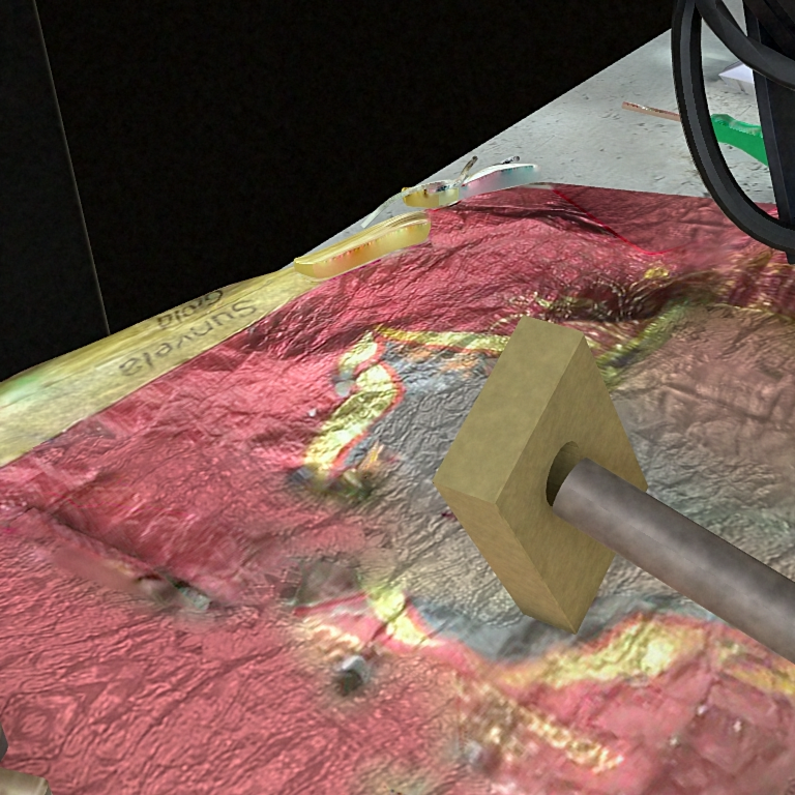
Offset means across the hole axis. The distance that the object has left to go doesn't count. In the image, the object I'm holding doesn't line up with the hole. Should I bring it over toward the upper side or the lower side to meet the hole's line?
upper

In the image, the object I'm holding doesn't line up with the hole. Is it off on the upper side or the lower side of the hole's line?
lower

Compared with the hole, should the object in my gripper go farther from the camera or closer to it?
It should go farther from the camera.

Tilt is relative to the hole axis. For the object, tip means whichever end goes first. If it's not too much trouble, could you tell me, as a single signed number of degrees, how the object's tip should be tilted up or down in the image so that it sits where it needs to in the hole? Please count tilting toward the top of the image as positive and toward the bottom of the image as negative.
-12°

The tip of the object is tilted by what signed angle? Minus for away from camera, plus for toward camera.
+8°

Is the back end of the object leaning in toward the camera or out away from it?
away
